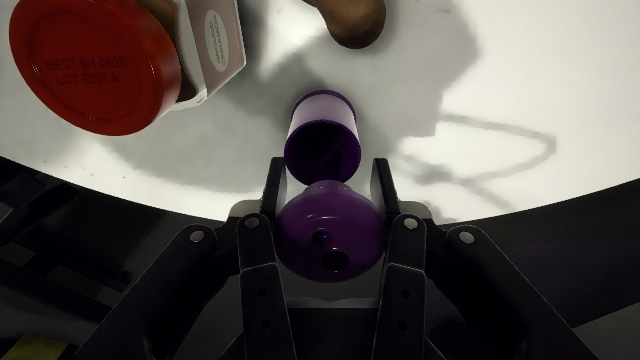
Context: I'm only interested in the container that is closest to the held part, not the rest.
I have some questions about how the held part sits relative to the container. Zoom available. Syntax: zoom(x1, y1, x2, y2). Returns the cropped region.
zoom(230, 70, 440, 280)
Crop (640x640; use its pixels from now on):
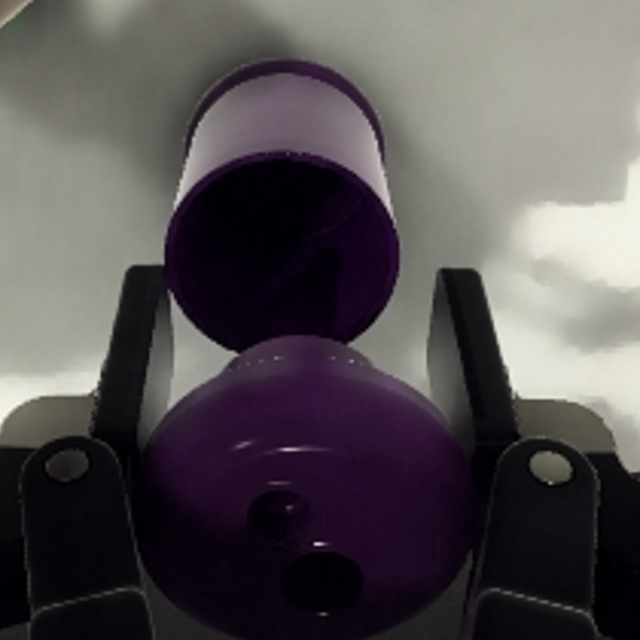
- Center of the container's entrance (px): (281, 263)
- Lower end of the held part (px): (299, 414)
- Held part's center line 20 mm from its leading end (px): (303, 502)
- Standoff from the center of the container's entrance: 33 mm
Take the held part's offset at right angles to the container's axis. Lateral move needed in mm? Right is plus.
-3 mm
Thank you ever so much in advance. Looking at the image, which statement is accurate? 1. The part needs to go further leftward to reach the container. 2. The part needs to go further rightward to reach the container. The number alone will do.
1
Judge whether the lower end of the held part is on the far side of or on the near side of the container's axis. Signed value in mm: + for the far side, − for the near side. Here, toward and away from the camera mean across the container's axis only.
+10
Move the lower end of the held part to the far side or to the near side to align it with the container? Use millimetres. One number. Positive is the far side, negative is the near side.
-10
